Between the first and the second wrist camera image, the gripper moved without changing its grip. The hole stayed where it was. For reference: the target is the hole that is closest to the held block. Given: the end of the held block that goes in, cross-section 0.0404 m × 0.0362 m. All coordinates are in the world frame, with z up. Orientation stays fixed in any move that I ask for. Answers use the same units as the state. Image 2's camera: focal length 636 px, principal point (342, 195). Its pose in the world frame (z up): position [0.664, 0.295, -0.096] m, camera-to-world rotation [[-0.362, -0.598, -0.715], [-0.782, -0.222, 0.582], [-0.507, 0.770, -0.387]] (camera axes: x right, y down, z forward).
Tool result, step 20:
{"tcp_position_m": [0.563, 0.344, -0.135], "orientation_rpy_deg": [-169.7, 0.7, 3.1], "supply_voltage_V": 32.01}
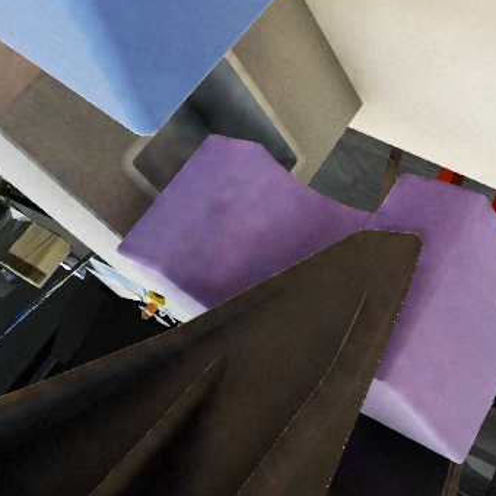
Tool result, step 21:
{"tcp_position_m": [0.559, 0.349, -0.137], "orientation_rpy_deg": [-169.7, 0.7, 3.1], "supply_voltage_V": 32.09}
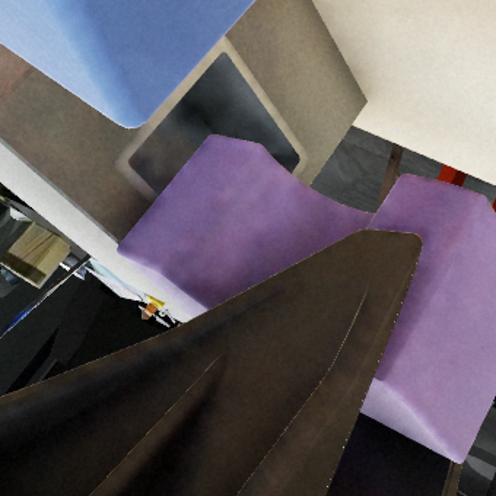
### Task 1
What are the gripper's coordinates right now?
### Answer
[0.559, 0.349, -0.137]

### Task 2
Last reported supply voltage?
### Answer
32.09 V
